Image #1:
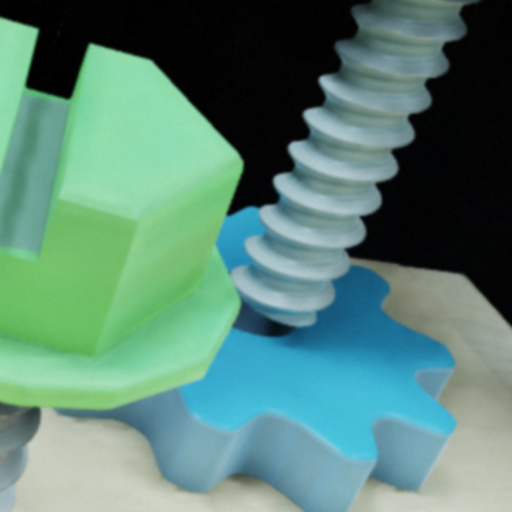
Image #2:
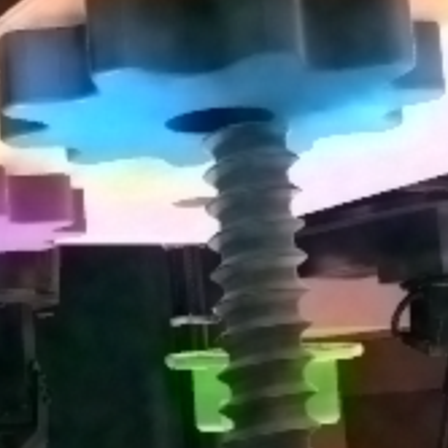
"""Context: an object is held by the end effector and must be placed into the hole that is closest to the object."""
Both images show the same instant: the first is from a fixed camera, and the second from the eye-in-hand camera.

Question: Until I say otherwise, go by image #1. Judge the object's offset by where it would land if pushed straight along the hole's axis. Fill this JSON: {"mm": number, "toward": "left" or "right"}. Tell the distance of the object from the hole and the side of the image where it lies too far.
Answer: {"mm": 2.8, "toward": "right"}
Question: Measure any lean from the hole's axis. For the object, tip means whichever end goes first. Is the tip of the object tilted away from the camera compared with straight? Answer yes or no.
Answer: no
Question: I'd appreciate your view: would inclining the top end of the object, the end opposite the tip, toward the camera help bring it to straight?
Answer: Yes
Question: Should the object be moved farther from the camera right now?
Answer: Yes
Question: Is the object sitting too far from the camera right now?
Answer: No
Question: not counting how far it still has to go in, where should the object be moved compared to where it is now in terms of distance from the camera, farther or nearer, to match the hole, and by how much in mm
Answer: farther, 0.9 mm
